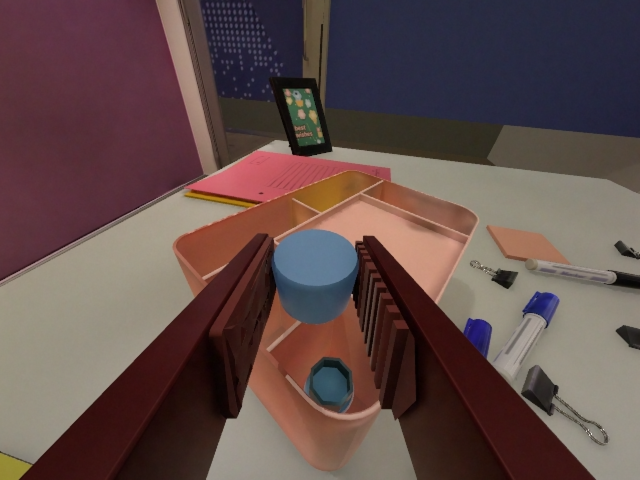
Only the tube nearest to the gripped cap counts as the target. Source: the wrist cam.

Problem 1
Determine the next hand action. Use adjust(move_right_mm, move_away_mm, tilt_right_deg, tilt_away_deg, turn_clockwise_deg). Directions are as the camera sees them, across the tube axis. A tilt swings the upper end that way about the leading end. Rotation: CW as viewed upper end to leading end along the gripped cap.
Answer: adjust(11.3, -11.1, 1, 1, 0)
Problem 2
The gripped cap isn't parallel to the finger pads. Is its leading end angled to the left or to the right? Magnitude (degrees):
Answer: 0°
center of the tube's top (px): (331, 379)
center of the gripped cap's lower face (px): (314, 294)
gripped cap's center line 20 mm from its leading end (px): (315, 255)
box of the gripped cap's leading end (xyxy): [280, 270, 348, 326]
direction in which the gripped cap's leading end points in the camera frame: [-0.03, 0.78, 0.62]
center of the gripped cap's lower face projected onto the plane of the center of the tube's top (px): (311, 350)
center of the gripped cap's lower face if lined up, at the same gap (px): (342, 326)
